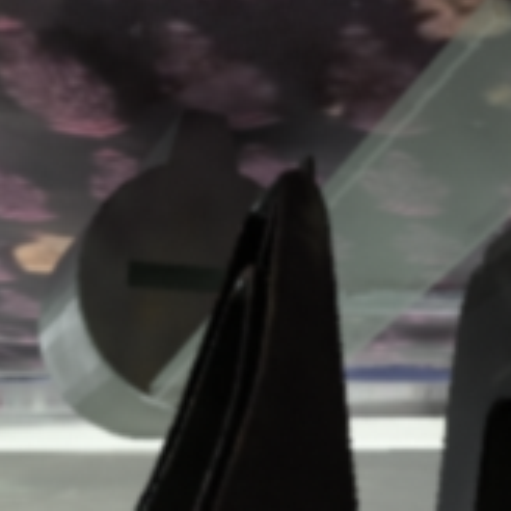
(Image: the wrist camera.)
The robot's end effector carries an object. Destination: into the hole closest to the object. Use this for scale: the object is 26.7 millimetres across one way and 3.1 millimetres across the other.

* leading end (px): (228, 393)
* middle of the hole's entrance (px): (201, 279)
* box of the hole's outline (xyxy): [127, 260, 271, 296]
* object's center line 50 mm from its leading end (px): (365, 257)
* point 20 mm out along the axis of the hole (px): (238, 249)
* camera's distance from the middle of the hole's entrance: 22.0 cm
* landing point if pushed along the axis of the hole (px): (193, 412)
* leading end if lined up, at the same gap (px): (234, 251)

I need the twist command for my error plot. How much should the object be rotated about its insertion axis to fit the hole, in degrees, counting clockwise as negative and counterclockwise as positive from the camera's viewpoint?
-3°

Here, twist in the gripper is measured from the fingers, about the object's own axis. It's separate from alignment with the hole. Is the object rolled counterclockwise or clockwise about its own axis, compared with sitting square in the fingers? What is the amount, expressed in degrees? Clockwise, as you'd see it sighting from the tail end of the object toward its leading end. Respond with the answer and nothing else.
counterclockwise, 11°

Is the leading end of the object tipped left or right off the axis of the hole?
left

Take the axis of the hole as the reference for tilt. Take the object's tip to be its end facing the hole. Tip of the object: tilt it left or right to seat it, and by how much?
Right by 2°

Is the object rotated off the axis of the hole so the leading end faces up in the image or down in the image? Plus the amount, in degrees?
down, 11°

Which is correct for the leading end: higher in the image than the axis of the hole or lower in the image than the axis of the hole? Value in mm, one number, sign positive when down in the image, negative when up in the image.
23.7

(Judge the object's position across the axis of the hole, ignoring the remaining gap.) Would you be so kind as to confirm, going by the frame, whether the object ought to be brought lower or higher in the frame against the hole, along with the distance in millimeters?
Higher, 23.7 mm
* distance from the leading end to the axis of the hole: 23.7 mm
